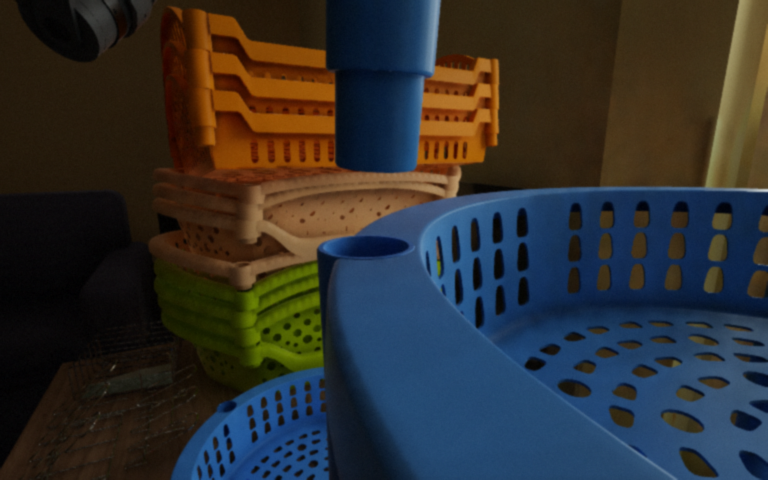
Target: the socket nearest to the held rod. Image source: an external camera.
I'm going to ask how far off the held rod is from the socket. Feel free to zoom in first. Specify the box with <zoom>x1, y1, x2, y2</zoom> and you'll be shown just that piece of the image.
<zoom>110, 0, 540, 430</zoom>
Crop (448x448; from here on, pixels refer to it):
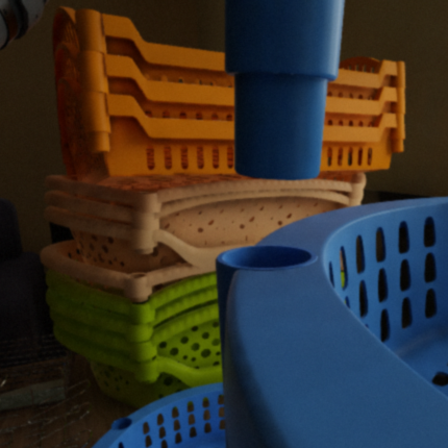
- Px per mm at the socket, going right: 4.5

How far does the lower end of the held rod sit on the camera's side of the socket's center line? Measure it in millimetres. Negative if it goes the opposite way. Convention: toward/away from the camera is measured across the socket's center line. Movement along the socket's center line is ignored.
4.8

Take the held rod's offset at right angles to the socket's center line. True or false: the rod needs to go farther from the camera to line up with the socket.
True
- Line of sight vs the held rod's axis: 82.0°
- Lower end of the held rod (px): (276, 173)
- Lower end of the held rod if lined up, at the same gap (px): (265, 172)
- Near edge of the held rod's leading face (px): (277, 180)

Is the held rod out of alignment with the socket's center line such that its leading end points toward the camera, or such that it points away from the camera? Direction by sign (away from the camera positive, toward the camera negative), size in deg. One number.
5.1

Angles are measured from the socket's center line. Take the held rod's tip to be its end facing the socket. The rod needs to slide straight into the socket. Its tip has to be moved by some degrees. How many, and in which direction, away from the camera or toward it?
5.1 degrees, toward the camera.
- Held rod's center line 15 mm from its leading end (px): (280, 94)
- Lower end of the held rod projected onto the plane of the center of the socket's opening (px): (277, 261)
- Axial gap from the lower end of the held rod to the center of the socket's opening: 18.4 mm
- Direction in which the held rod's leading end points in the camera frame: [-0.05, 0.95, 0.31]

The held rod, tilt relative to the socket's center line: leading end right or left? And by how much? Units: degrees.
3.0° left

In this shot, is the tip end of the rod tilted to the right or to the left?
It's tilted to the left.
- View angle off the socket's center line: 75.9°
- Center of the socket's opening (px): (267, 255)
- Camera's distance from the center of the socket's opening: 9.3 cm
